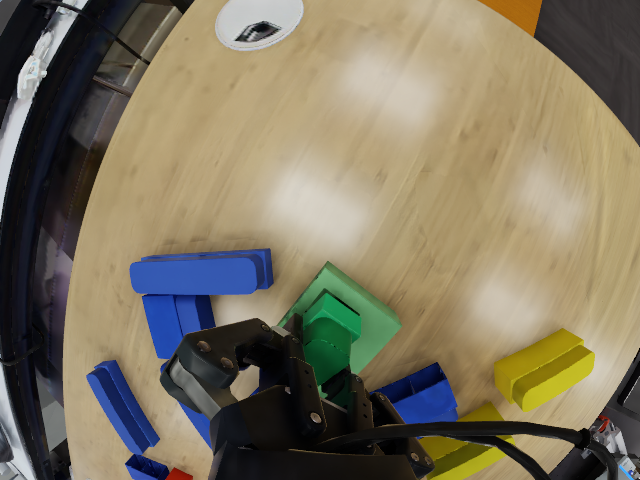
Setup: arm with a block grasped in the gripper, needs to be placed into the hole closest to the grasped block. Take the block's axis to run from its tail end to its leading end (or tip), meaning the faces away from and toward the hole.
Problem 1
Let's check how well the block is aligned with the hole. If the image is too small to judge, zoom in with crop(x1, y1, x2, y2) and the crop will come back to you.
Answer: crop(220, 240, 380, 400)
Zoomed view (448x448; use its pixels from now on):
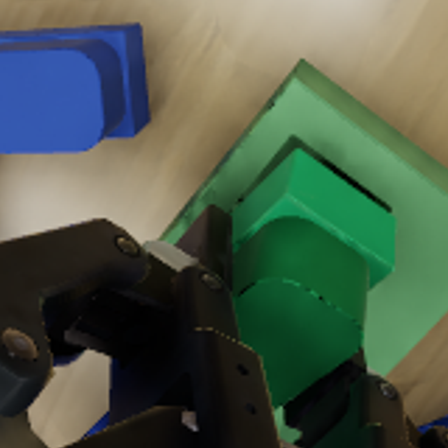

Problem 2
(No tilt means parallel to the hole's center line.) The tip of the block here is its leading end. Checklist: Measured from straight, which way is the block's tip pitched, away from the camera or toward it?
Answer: The tip is pitched 18° toward the camera.

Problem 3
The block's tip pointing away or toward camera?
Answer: toward

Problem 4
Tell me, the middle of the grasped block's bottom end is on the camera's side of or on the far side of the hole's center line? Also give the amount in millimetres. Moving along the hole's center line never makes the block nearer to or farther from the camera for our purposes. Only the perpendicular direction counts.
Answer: Camera's side, 6.5 mm

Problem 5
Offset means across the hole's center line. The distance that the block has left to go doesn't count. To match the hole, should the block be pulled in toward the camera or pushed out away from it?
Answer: Pushed out

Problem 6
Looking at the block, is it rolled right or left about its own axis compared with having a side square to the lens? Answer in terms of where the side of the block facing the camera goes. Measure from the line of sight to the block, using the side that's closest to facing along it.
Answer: Right
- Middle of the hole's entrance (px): (268, 260)
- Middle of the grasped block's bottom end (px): (269, 256)
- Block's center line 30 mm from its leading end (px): (248, 340)
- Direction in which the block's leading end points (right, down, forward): [0.15, -0.38, 0.92]
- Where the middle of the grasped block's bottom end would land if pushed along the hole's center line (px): (273, 239)
